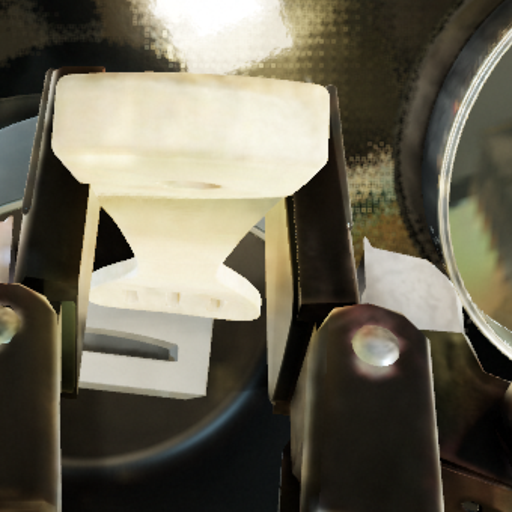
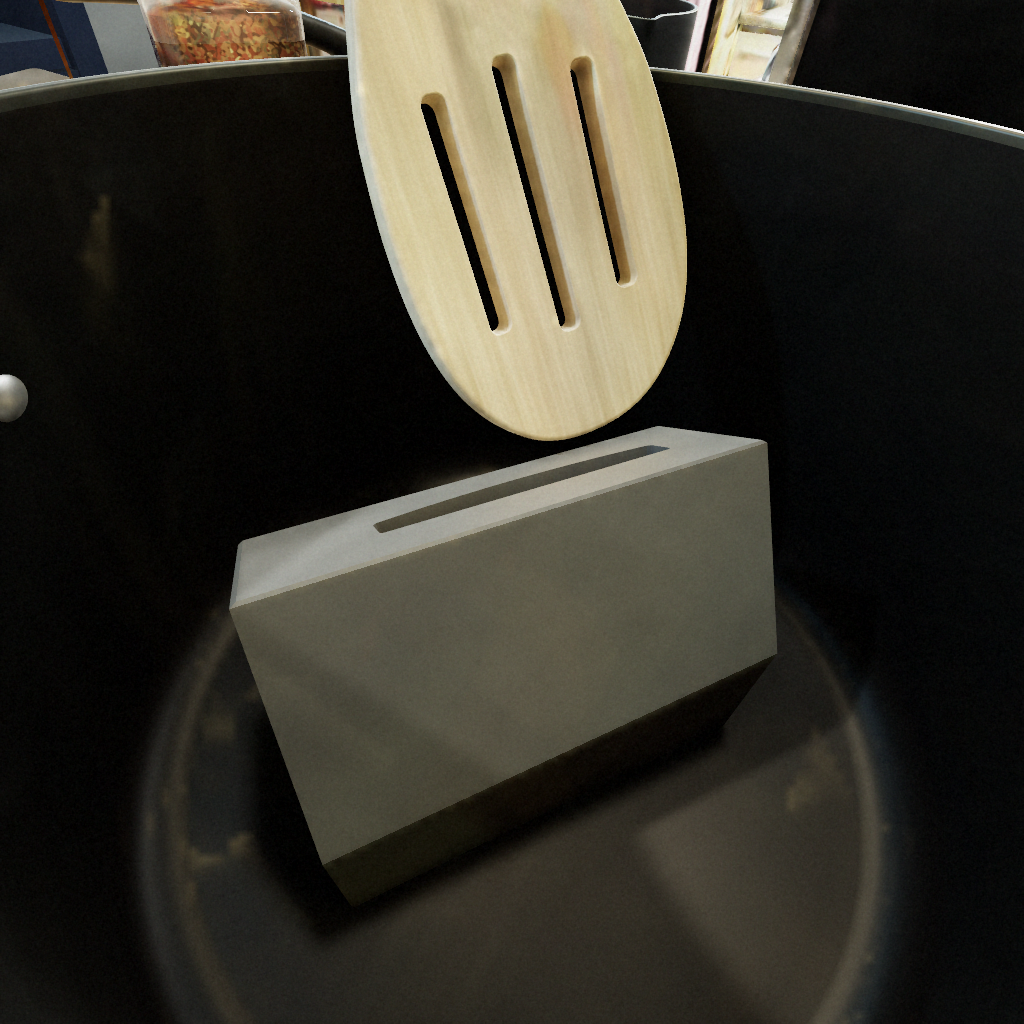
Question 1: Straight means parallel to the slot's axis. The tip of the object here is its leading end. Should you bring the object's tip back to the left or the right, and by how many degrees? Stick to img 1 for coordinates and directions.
The left, 9°

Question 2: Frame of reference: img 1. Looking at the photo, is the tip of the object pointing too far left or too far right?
It's pointing too far right.

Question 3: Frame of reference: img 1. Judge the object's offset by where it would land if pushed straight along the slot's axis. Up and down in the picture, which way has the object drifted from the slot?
Up

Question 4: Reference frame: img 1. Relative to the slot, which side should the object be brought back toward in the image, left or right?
Left

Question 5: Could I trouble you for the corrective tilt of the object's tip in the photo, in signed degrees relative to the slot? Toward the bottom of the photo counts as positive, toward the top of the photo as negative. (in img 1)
+3°

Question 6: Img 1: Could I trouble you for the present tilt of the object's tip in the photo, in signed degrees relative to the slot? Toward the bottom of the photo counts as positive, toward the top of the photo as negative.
-3°
